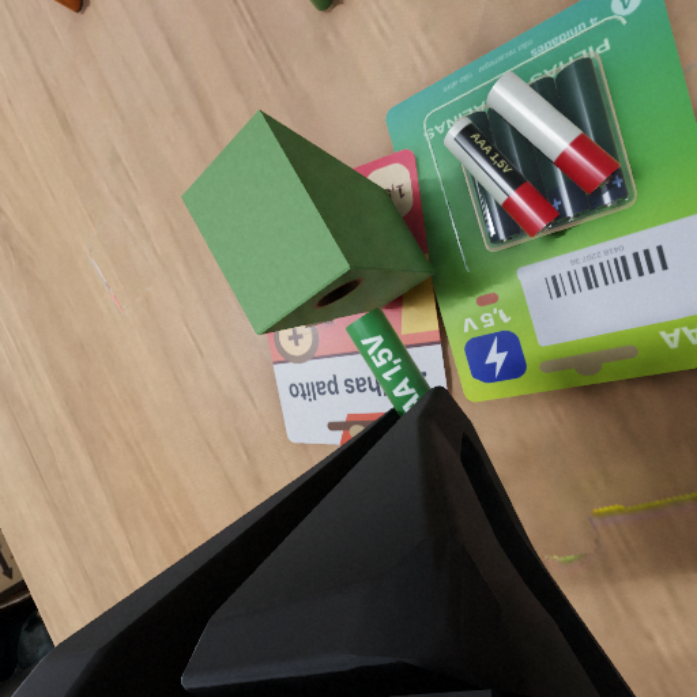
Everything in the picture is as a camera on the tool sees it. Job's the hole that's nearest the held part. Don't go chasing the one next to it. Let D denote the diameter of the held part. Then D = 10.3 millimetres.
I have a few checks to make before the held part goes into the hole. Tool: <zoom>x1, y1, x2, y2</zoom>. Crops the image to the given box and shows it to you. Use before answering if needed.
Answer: <zoom>260, 250, 440, 430</zoom>
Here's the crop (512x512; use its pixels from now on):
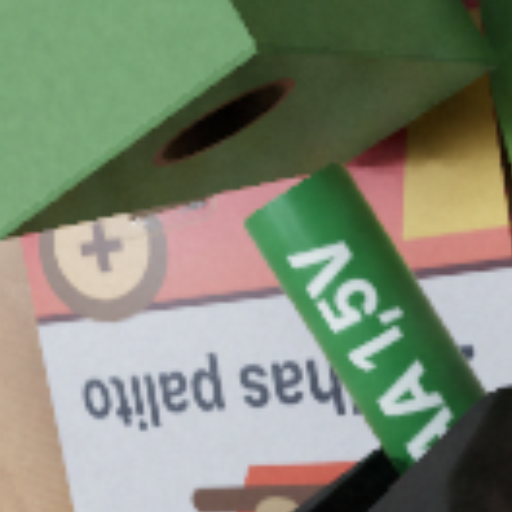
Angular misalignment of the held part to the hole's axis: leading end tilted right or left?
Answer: left
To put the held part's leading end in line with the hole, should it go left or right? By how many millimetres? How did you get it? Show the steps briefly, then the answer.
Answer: Leading end at (290,189), hole at (224,123)
Gap along the axis ≈ 7.8 mm
Pushed straight in, it lands at (245,112)
Its miss has a component of 24.4 px right
Scale that way ≈ 11.52 px/mm
Offset = 24.4 / 11.52 = 2.1 mm
Final answer: 2.1 mm left
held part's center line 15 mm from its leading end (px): (381,336)
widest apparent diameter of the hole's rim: 143 px
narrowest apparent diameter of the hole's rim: 29 px
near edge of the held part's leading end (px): (289,186)
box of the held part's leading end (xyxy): [239, 157, 340, 221]
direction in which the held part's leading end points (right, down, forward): [-0.53, -0.85, -0.01]
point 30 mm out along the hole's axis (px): (397,426)
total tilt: 5°
